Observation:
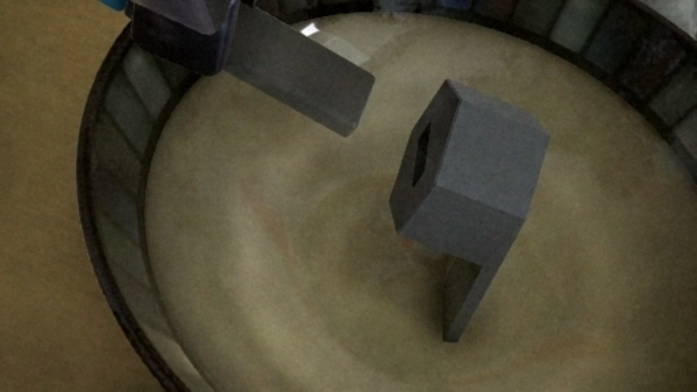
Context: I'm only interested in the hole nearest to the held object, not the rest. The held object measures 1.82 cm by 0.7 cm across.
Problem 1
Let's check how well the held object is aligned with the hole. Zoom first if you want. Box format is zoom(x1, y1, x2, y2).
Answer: zoom(210, 0, 540, 330)
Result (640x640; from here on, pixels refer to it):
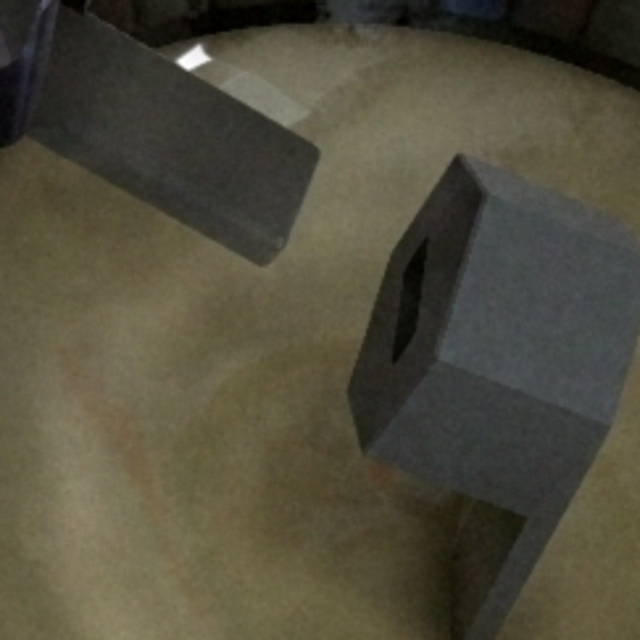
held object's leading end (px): [296, 209]
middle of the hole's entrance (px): [410, 299]
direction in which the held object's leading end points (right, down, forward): [0.86, 0.47, 0.20]
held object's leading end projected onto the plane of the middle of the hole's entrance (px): [434, 264]
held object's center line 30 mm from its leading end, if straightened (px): [76, 122]
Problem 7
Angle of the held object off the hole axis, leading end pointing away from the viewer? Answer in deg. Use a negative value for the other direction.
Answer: +1
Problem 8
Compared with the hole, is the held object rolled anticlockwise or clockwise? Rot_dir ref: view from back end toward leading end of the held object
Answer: clockwise
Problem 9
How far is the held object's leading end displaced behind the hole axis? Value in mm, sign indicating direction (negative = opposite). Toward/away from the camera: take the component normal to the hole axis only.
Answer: -5.2
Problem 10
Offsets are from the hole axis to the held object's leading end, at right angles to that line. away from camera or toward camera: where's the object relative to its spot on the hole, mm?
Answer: toward camera, 5.2 mm
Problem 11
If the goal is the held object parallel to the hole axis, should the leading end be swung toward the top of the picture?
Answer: yes
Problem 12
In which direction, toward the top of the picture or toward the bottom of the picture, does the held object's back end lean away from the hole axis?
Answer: up
